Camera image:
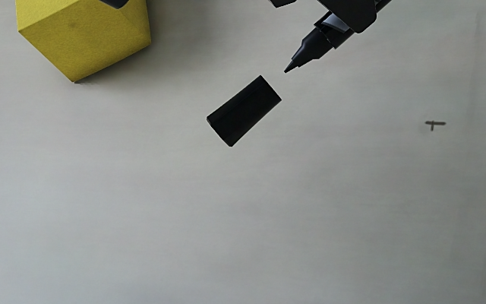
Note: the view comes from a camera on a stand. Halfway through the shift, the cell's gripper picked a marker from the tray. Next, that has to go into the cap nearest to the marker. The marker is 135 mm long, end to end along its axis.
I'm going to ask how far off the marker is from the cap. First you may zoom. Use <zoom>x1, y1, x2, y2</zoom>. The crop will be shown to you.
<zoom>230, 20, 340, 130</zoom>
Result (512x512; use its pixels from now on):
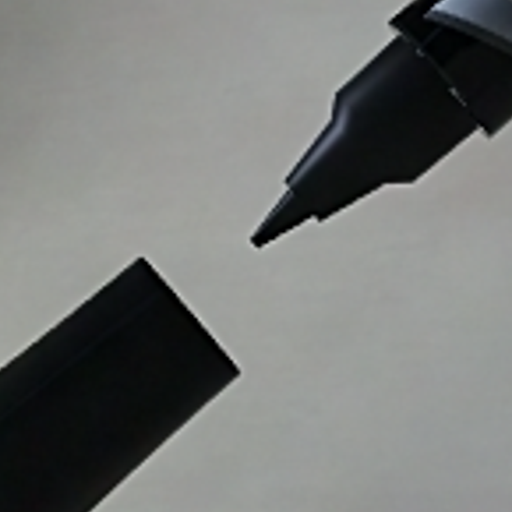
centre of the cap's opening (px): [191, 314]
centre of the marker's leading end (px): [253, 244]
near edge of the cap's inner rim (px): [192, 313]
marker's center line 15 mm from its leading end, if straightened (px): [375, 139]
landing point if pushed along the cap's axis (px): [183, 304]
